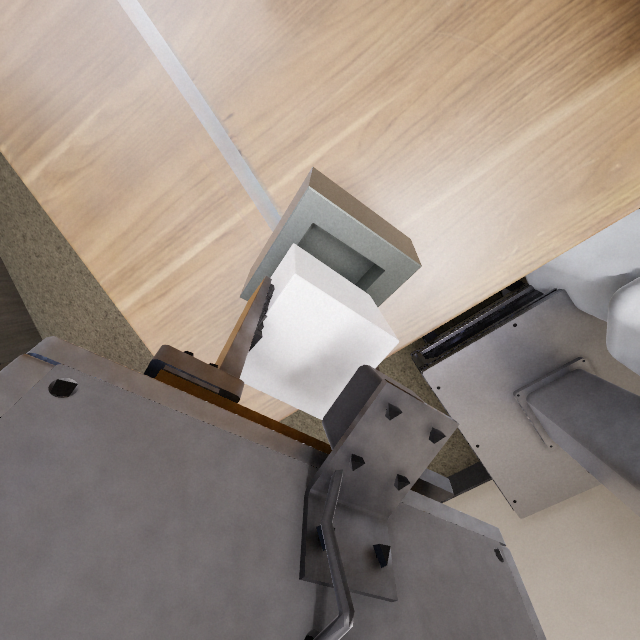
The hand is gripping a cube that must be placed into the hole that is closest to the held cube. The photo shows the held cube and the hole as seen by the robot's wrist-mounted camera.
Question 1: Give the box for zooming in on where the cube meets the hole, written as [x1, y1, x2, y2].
[120, 180, 430, 490]
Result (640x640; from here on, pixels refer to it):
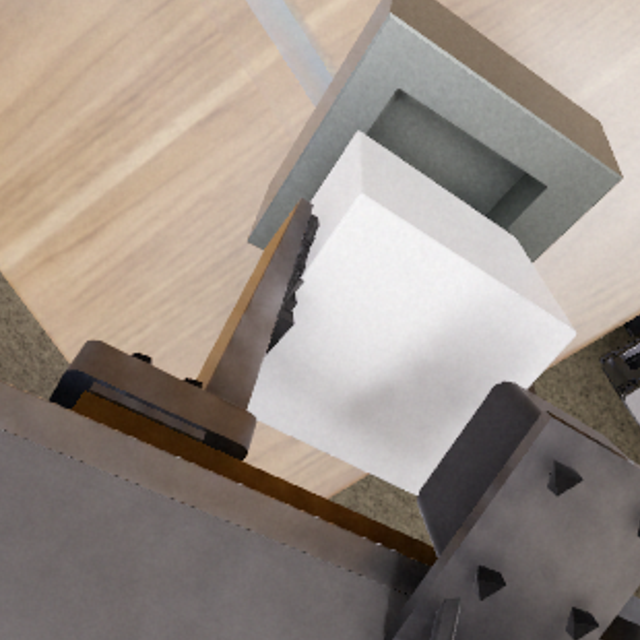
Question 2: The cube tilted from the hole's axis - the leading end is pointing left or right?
left
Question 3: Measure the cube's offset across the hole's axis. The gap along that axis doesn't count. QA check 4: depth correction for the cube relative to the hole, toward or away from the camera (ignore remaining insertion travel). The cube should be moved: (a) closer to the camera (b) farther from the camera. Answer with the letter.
a
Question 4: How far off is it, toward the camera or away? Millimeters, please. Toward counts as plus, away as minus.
-3.9 mm
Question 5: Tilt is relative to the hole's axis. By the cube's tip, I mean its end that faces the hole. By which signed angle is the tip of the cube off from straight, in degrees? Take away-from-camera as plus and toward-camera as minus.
+16°
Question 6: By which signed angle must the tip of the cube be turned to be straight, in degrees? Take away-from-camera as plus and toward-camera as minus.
-16°
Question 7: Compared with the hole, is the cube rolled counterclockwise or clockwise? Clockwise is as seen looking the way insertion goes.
clockwise
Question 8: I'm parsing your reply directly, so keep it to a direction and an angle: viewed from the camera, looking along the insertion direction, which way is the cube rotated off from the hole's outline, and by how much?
clockwise 2°
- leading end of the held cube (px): [385, 262]
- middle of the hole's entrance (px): [423, 204]
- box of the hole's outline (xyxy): [306, 87, 548, 294]
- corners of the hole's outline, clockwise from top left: [398, 87], [548, 186], [442, 294], [306, 220]
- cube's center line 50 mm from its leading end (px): [394, 336]
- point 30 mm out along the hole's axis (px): [421, 253]
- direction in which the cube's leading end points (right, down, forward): [-0.09, -0.44, 0.89]
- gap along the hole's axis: 31.6 mm
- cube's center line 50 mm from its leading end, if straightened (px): [372, 374]
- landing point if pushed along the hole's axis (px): [391, 210]
